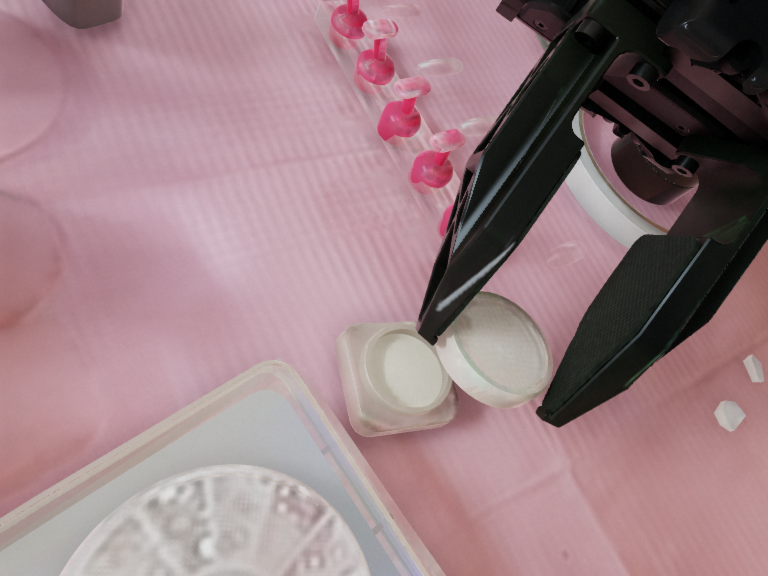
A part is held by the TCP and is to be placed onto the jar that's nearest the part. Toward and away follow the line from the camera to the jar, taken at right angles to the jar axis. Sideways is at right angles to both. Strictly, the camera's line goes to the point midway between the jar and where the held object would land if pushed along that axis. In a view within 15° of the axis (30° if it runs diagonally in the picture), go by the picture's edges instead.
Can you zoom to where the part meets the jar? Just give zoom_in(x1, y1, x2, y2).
zoom_in(310, 190, 610, 490)
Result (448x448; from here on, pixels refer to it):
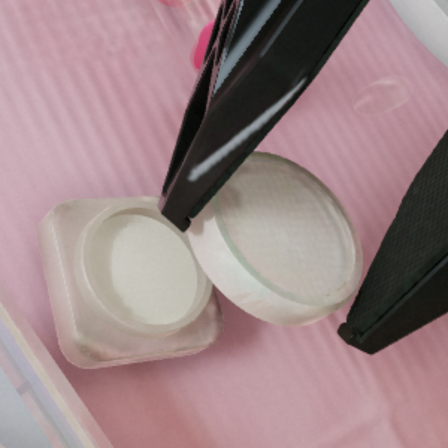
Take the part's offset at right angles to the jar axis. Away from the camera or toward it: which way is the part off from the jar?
away
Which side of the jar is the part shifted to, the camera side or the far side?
The far side, 10.3 mm.
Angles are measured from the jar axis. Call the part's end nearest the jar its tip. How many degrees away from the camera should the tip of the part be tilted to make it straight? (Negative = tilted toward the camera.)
10°
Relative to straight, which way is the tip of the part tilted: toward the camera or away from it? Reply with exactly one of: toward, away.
toward
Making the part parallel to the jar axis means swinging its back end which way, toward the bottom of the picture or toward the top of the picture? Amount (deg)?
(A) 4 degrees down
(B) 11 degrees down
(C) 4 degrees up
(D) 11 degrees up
A
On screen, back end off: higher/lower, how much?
Higher, 4°
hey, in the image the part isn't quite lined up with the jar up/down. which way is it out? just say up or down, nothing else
down
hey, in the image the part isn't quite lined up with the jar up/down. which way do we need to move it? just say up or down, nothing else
up
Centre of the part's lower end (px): (265, 243)
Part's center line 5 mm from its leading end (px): (282, 229)
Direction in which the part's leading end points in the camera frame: [-0.45, 0.54, 0.71]
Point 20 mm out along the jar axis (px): (201, 226)
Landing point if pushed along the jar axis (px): (214, 275)
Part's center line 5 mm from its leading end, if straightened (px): (281, 233)
